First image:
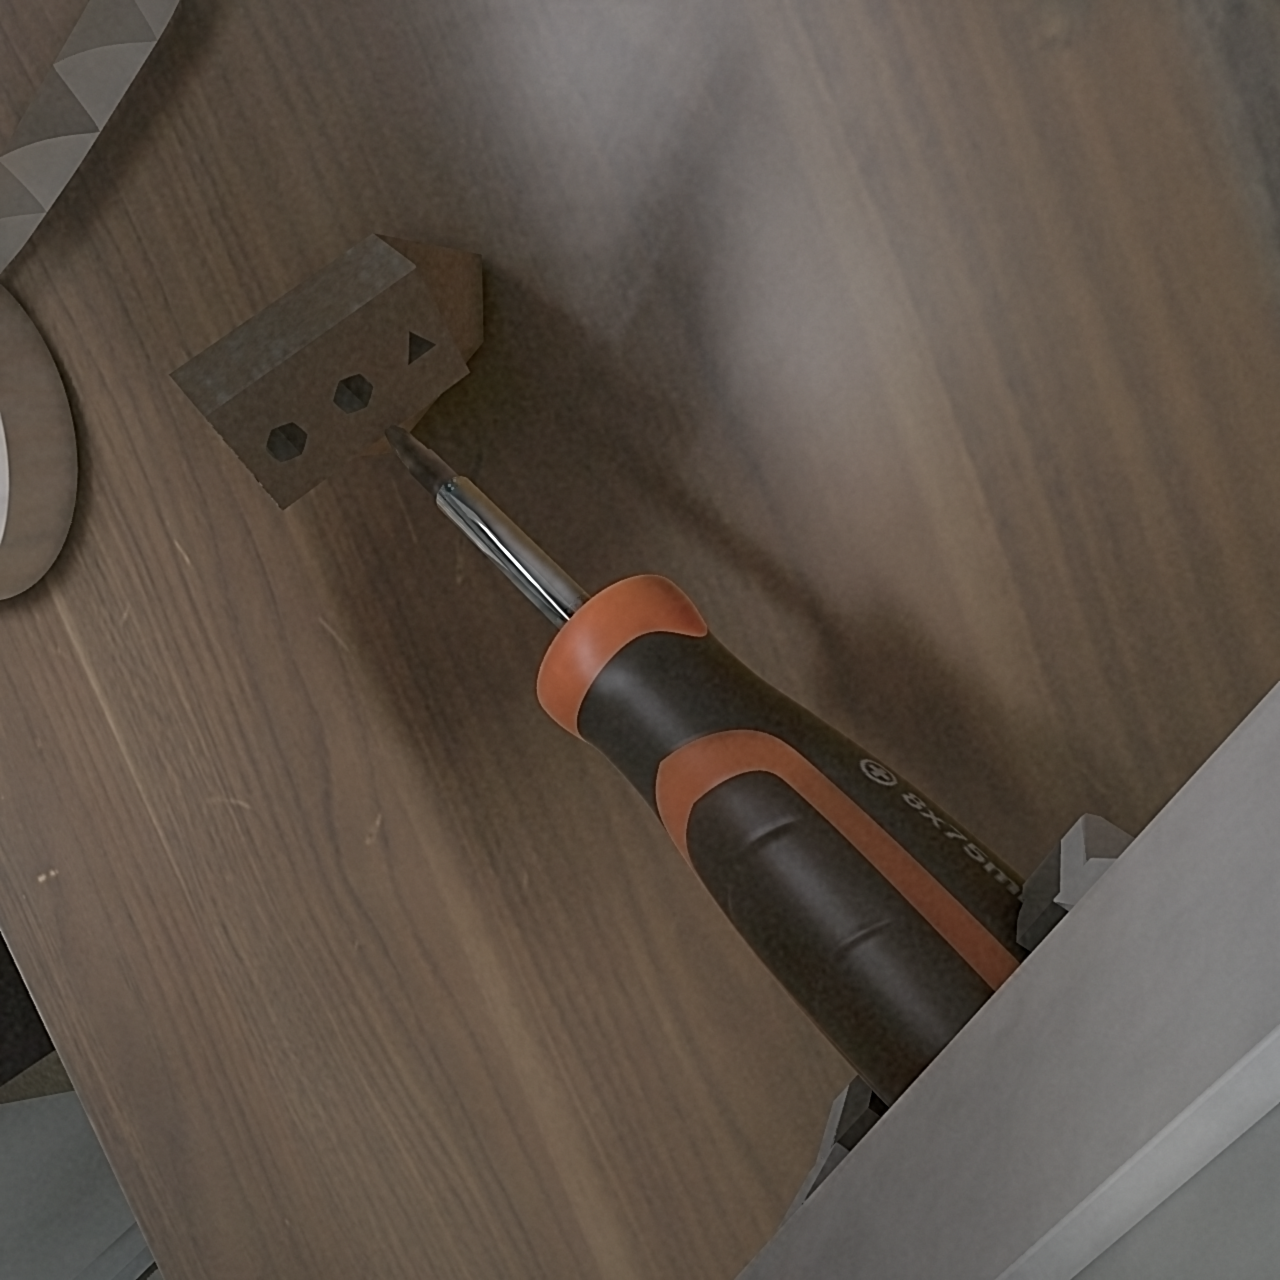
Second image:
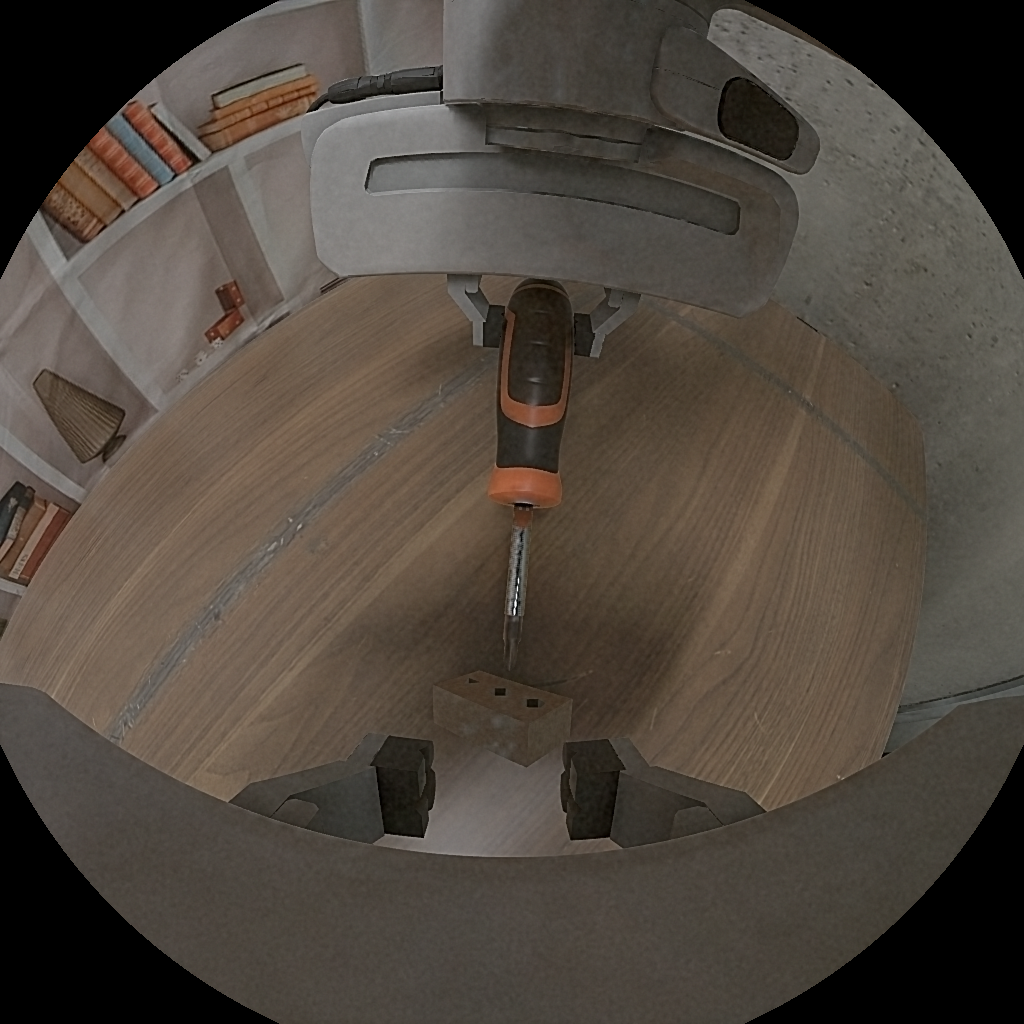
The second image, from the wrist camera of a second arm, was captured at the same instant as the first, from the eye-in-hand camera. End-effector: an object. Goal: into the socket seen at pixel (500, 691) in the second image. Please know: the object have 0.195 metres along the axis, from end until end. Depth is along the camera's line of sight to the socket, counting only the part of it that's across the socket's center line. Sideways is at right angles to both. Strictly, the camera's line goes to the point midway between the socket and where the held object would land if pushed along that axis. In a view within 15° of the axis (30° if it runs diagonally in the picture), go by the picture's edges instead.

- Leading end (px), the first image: (389, 430)
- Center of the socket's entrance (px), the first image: (353, 394)
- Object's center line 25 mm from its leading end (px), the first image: (454, 494)
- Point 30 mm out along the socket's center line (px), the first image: (422, 460)
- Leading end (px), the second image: (509, 670)
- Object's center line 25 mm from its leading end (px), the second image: (514, 613)
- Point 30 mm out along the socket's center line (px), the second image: (501, 624)
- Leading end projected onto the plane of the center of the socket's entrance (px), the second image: (508, 687)
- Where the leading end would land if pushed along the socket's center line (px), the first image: (371, 413)
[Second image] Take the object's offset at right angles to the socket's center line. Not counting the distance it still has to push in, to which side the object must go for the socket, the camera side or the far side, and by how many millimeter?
To the camera side, 6 mm.
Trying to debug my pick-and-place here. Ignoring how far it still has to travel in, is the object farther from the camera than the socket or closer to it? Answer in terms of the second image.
Farther
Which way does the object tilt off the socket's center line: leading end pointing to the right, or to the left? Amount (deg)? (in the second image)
4° left
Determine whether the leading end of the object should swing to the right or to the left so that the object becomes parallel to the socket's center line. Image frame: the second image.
Right
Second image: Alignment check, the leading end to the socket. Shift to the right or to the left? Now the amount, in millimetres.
4 mm left
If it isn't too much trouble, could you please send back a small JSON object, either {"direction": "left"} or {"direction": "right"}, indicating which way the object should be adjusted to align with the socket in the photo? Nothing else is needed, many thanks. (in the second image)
{"direction": "left"}
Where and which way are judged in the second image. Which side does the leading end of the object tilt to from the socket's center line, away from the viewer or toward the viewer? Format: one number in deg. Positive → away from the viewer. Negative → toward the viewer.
-5
